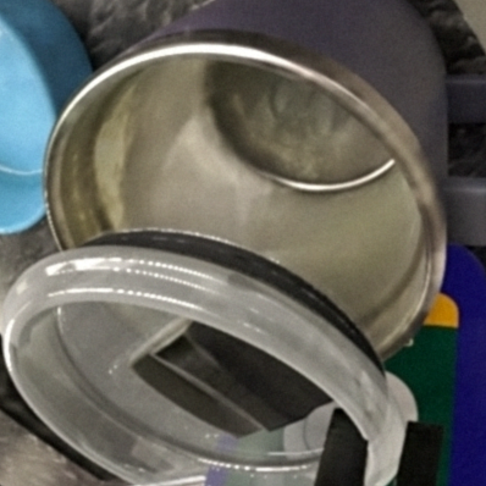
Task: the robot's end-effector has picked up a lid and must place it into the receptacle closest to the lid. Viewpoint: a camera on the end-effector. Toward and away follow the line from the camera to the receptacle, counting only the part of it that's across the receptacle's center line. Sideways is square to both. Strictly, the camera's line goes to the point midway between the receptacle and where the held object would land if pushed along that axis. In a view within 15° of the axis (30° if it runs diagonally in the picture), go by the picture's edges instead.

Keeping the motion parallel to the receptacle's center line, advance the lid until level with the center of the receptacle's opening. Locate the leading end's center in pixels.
(227, 324)

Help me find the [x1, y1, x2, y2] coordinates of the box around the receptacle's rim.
[51, 62, 427, 379]

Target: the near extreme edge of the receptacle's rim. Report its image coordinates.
(304, 83)

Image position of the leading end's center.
(210, 364)

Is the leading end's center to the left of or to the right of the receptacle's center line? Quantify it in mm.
7.8 mm right

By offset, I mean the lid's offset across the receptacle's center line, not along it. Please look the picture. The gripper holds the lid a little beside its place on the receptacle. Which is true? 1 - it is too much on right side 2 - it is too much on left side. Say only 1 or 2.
1

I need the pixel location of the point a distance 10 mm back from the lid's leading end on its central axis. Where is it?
(195, 401)

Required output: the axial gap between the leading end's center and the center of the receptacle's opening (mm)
12.3

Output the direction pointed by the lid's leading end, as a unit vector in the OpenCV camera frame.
[0.18, -0.75, 0.64]

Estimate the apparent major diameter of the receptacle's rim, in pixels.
393

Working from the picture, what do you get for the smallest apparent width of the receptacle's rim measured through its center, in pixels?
297

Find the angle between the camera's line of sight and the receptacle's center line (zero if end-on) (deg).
45

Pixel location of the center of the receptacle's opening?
(222, 254)

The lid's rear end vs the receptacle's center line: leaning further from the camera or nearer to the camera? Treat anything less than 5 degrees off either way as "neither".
neither

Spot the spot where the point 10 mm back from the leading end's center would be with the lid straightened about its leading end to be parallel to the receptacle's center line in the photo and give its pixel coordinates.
(195, 400)

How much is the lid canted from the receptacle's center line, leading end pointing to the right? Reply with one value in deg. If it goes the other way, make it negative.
-1

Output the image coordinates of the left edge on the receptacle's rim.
(51, 173)

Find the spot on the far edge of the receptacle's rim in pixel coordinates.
(178, 356)

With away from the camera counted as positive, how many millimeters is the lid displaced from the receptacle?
20.4 mm

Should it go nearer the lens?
Yes

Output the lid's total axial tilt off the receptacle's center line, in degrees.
1
